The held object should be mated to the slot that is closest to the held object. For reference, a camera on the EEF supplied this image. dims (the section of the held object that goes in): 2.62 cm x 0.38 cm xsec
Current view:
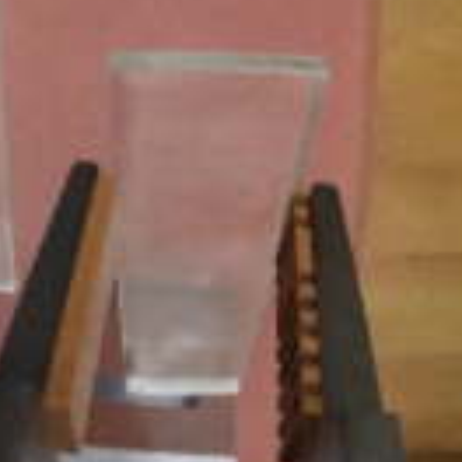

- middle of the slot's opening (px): (135, 390)
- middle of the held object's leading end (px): (182, 386)
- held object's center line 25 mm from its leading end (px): (187, 337)
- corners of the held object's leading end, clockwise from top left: (127, 378), (236, 378), (237, 393), (127, 393)
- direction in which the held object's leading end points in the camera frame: [-0.04, 0.62, 0.78]
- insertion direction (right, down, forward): [-0.05, 0.86, 0.50]
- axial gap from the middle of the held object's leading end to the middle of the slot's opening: 0.0032 m
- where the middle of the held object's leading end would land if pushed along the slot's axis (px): (181, 395)
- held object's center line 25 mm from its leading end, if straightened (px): (188, 302)
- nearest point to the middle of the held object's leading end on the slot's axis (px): (135, 380)
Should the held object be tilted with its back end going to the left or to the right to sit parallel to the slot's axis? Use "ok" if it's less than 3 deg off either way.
ok
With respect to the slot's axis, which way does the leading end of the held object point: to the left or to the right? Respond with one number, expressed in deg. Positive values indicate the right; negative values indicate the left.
0
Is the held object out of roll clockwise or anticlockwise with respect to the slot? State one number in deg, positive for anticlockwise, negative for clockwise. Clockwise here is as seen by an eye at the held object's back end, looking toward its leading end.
5
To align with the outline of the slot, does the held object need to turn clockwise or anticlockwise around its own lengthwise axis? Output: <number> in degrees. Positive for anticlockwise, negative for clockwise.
-5
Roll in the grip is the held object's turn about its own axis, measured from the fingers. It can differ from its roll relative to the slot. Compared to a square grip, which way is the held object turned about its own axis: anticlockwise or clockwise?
anticlockwise
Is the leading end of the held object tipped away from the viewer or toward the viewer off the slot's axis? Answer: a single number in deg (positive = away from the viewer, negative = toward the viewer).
21
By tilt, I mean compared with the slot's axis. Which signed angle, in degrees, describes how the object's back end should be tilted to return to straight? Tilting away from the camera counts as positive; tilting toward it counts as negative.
+21°
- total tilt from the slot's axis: 21 deg
